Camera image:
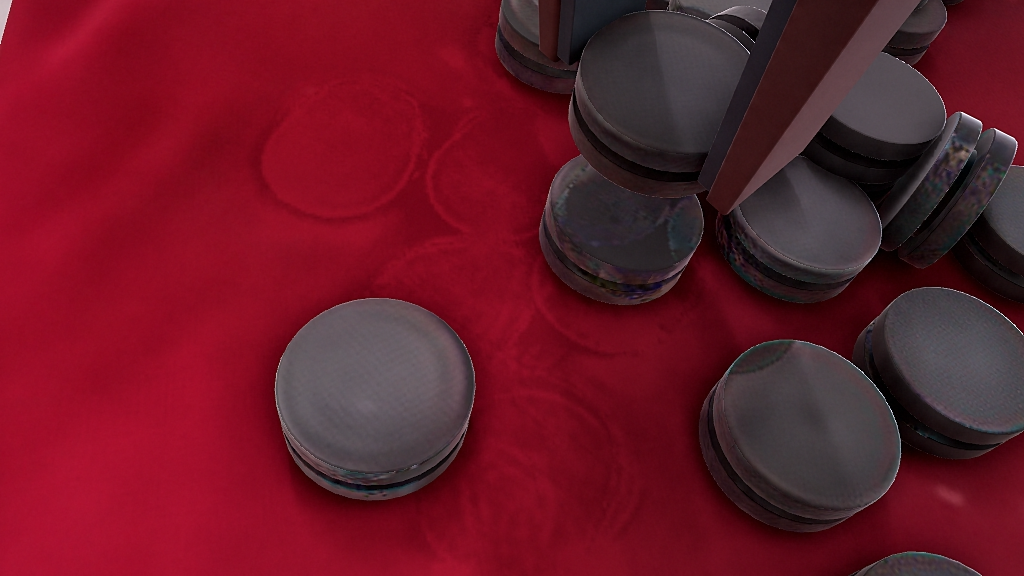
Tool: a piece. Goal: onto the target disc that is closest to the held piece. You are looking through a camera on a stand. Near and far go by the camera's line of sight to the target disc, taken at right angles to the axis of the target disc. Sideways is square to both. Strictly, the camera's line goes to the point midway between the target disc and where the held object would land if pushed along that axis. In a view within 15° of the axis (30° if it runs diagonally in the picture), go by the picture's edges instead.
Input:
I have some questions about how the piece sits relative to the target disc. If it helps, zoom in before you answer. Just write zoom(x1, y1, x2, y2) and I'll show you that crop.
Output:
zoom(450, 0, 790, 340)
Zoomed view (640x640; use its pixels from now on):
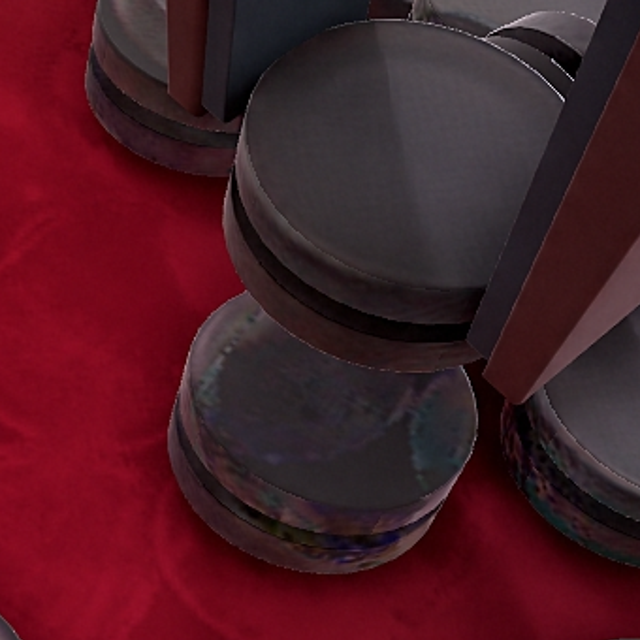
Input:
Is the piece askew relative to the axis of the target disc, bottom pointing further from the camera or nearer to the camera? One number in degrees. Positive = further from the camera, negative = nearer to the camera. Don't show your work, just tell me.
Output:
8
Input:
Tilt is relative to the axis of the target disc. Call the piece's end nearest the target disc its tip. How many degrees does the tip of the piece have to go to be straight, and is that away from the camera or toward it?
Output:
8°, toward the camera
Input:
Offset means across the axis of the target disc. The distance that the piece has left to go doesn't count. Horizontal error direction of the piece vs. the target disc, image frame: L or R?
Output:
L
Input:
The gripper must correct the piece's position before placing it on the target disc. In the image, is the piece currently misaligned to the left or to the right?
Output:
To the left
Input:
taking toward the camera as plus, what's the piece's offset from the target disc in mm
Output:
-2.4 mm
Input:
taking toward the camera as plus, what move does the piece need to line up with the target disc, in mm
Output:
+2.4 mm
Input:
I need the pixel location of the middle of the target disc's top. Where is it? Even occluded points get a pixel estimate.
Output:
x=334, y=387
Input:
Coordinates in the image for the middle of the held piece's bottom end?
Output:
x=385, y=237
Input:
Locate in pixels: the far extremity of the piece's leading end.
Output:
x=431, y=126
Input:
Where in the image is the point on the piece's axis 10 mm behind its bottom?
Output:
x=413, y=167
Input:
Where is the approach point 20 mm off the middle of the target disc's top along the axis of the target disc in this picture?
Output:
x=389, y=256
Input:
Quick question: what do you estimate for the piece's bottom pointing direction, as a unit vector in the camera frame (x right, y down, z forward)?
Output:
[-0.09, 0.46, 0.88]
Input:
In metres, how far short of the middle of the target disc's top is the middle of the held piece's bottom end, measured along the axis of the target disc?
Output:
0.0200 m
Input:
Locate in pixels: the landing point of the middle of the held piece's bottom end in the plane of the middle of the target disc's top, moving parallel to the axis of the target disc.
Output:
x=331, y=369
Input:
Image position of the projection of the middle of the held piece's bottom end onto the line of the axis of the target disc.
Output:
x=389, y=255
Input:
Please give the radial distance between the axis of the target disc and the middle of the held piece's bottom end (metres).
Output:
0.0026 m
